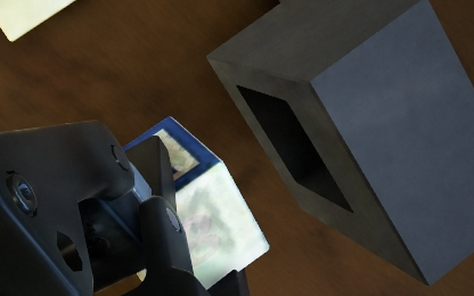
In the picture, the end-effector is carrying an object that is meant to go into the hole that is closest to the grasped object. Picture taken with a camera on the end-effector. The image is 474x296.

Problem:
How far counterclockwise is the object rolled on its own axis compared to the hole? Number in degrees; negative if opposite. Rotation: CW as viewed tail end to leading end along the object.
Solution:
-14
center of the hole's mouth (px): [291, 145]
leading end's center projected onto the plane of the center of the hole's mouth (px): [290, 128]
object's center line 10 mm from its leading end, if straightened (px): [187, 203]
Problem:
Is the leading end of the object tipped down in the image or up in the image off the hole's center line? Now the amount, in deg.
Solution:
1° down
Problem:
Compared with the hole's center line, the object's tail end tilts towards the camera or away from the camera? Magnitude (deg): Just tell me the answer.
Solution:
1° towards
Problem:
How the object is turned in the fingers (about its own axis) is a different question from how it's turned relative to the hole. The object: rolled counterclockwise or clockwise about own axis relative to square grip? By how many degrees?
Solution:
10° clockwise
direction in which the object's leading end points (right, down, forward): [0.81, -0.57, 0.13]
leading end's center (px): [219, 179]
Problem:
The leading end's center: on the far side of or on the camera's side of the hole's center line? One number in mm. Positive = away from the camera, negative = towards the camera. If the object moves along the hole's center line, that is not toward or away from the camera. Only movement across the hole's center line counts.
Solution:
-10.0
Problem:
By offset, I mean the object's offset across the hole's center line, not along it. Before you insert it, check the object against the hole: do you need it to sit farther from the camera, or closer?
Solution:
Farther
